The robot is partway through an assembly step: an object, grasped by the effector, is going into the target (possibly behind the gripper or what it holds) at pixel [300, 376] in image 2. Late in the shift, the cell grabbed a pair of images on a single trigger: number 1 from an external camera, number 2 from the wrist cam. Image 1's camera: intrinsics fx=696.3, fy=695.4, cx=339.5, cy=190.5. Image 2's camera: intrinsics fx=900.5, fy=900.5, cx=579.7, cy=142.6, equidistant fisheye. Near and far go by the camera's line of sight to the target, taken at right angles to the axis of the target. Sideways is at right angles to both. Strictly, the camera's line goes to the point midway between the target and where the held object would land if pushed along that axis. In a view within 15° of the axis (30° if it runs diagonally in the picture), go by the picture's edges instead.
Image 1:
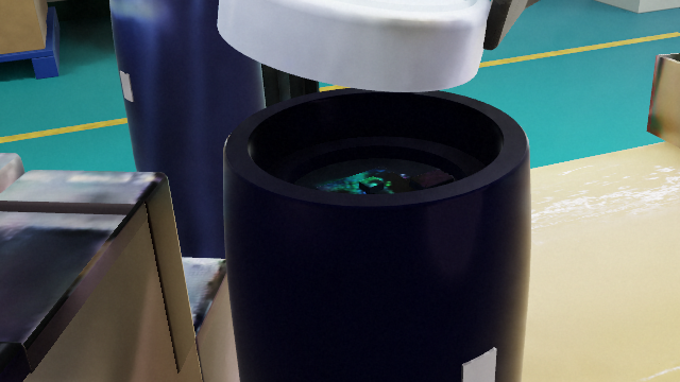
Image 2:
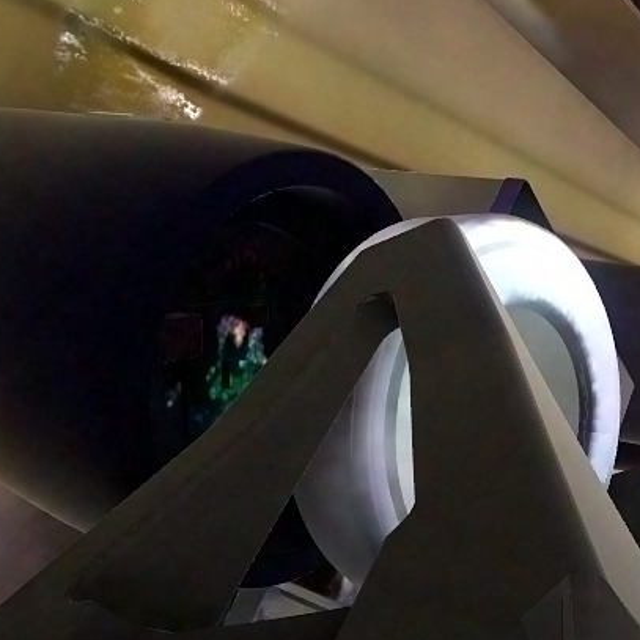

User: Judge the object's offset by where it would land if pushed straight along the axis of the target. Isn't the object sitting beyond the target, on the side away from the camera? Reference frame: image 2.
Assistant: Yes
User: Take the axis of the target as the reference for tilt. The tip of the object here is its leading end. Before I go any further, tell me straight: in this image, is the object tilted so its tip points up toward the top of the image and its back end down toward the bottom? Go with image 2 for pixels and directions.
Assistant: No
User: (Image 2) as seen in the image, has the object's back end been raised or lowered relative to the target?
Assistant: it's been raised.
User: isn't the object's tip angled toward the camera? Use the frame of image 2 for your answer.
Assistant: no
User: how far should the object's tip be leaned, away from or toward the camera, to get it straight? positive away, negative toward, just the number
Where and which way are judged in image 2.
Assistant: -11°
